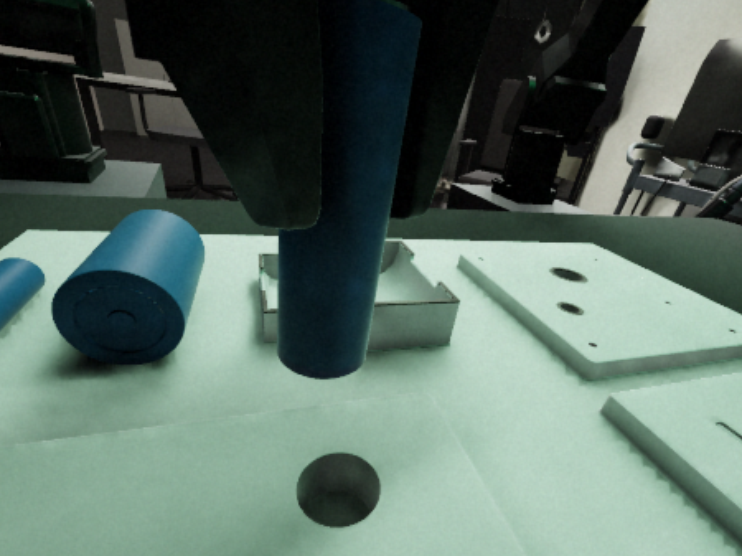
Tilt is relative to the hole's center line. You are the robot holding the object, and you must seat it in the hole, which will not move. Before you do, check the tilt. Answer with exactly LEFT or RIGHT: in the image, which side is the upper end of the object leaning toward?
RIGHT

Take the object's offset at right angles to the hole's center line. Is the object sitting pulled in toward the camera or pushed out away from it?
Pushed out away from the camera, 8.1 mm.

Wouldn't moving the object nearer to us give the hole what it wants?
Yes

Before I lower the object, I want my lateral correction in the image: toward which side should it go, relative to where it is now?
The right.

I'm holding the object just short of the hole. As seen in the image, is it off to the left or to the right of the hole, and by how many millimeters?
To the left, 4.9 mm

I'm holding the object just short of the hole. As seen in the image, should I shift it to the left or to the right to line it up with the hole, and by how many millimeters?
To the right, 4.9 mm
